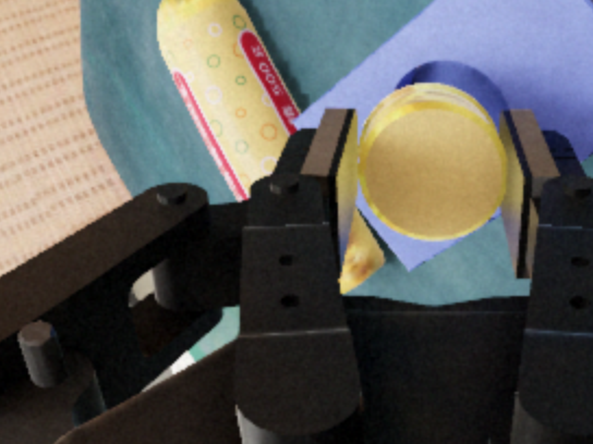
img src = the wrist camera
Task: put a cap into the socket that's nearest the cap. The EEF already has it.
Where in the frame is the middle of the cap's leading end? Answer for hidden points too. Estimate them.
(429,150)
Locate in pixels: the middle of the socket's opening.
(448,123)
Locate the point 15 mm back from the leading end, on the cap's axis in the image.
(430,165)
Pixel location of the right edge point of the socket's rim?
(512,130)
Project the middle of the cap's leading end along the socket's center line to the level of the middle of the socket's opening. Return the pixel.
(457,123)
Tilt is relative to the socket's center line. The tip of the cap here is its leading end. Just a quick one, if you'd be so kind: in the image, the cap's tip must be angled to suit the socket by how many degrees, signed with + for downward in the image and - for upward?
-9°
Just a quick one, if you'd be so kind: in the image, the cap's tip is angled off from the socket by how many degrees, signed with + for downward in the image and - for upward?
+9°
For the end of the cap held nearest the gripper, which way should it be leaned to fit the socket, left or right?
left
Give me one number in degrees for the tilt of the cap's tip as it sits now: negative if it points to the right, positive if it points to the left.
+21°
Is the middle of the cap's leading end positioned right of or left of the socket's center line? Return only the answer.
Right
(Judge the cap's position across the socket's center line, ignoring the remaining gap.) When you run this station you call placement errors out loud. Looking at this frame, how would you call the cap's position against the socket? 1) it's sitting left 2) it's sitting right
2
